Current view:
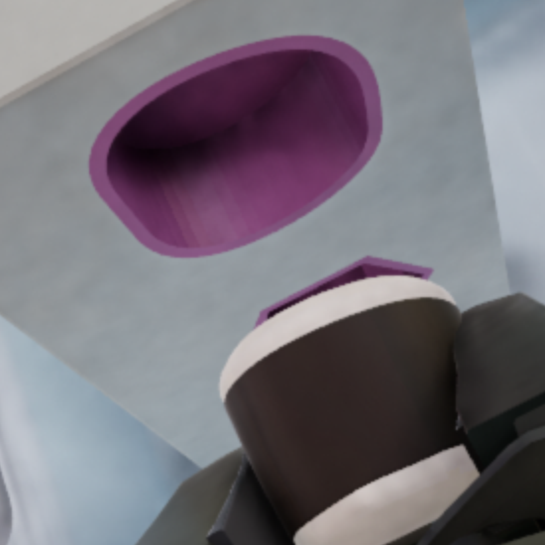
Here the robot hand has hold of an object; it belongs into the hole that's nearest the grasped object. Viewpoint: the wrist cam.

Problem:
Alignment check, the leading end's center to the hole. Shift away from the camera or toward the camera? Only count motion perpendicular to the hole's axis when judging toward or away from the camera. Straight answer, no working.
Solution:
toward
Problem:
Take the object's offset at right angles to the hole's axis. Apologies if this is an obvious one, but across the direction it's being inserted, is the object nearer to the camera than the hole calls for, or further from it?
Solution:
further
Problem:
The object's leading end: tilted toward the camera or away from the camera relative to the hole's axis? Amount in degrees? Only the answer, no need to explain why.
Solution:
toward, 1.1°
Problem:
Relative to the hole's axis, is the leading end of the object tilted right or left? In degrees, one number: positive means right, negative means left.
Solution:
0.4
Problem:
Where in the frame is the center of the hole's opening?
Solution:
[241, 155]
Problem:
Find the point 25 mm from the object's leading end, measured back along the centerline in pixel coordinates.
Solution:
[399, 489]
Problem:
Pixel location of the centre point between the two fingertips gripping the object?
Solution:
[393, 448]
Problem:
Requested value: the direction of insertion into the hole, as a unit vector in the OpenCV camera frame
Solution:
[-0.39, -0.87, 0.31]
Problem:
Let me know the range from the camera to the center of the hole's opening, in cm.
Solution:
17.9 cm
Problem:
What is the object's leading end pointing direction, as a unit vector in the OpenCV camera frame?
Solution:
[-0.39, -0.87, 0.29]
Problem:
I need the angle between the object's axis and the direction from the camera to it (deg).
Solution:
67.8°
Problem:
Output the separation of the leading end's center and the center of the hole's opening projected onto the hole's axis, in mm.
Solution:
30 mm
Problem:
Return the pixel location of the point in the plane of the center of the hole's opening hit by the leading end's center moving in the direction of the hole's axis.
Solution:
[243, 162]
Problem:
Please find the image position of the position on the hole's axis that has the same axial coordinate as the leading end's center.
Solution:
[324, 327]
